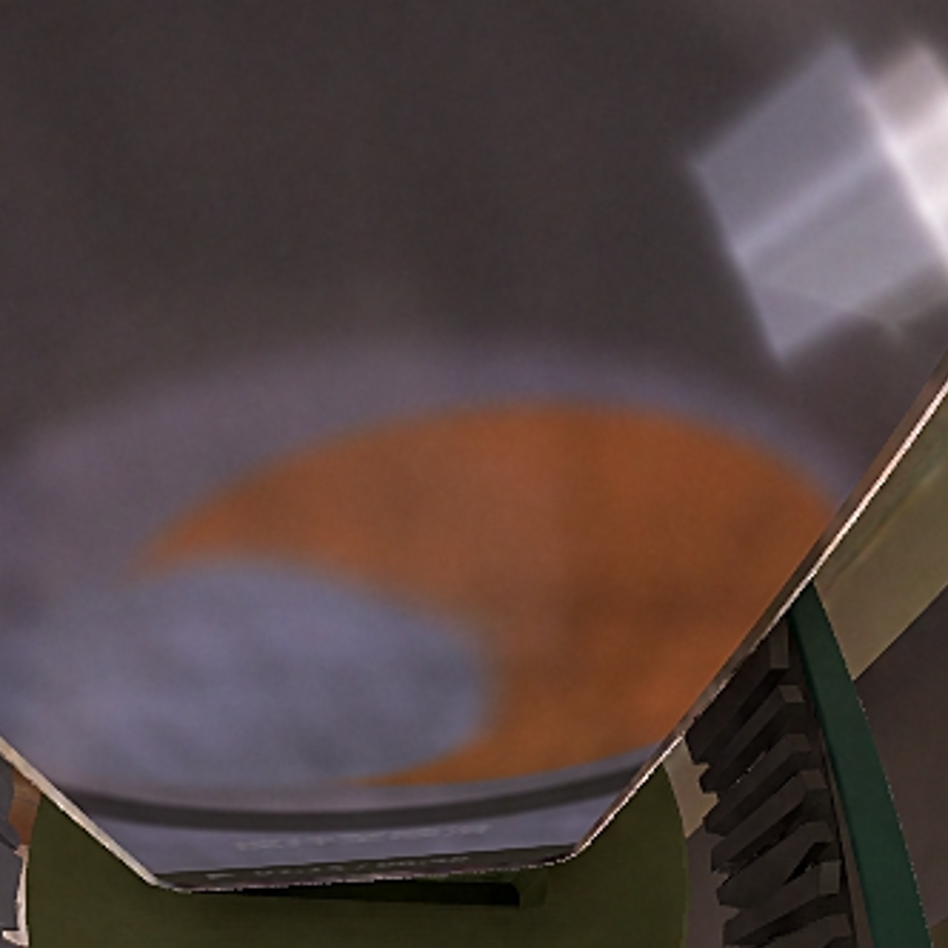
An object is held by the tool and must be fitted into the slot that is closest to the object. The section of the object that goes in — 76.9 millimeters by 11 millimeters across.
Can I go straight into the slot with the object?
Not yet. Turn the object 7 deg clockwise, as seen from its back end. Move the object 2.6 mm to the left. Then guide it straight in.
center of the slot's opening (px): [352, 871]
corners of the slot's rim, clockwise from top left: [165, 833], [546, 848], [546, 907], [159, 890]
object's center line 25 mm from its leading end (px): [361, 814]

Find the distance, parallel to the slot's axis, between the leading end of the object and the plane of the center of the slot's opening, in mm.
Hard to tell when looking along the axis: probably 1 to 19 mm. A side view would help.
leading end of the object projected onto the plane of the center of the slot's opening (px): [365, 870]
